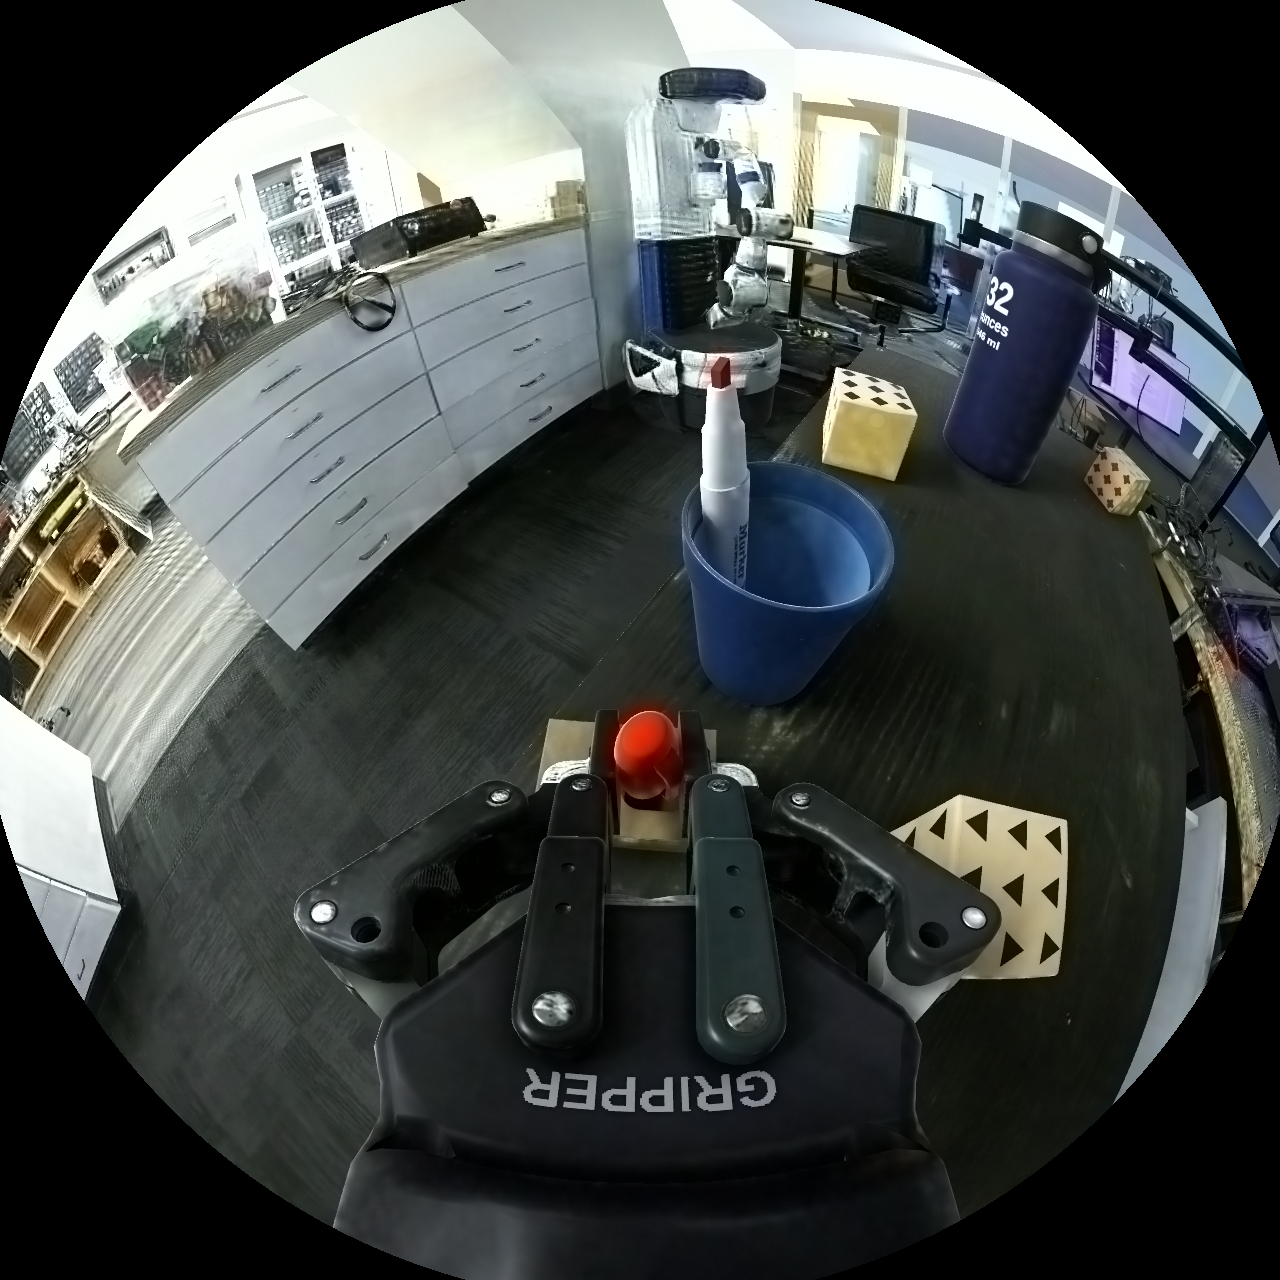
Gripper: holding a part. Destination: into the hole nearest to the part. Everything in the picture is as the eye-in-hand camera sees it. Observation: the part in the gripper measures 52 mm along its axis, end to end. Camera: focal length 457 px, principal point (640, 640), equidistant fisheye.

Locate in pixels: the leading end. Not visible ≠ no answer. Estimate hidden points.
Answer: (653, 775)
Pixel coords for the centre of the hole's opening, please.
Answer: (654, 783)
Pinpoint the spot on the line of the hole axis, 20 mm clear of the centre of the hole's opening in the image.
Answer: (652, 766)
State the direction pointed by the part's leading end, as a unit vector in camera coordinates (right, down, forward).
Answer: [0.05, 0.46, 0.89]
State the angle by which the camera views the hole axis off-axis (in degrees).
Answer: 15.7
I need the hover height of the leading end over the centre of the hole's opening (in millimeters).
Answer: 3
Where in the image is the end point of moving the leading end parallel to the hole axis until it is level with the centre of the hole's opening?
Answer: (653, 778)
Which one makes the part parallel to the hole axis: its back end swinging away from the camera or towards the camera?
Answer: Away
